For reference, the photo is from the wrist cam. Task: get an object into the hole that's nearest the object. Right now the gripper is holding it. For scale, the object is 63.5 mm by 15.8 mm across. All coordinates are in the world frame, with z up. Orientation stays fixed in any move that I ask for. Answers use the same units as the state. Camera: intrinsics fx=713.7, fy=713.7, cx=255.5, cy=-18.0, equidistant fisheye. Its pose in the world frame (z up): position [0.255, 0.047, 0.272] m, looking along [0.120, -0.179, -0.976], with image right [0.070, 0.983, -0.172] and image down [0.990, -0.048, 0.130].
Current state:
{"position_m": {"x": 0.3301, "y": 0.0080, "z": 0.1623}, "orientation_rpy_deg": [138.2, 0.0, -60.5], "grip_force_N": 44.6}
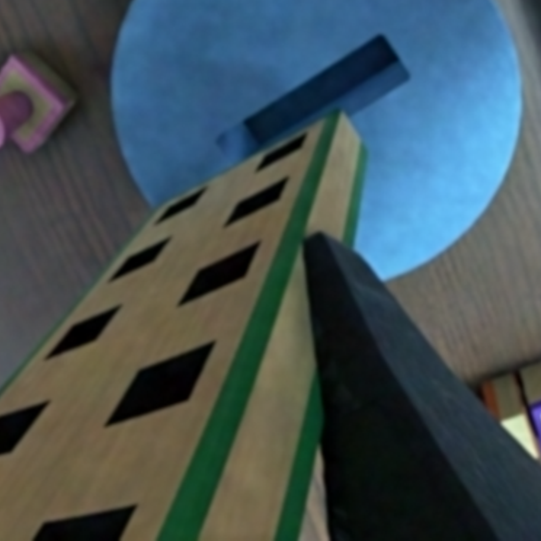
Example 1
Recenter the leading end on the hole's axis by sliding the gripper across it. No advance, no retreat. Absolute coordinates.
{"x": 0.3189, "y": 0.0201, "z": 0.1623}
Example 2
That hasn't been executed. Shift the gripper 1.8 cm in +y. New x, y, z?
{"x": 0.3301, "y": 0.0260, "z": 0.1623}
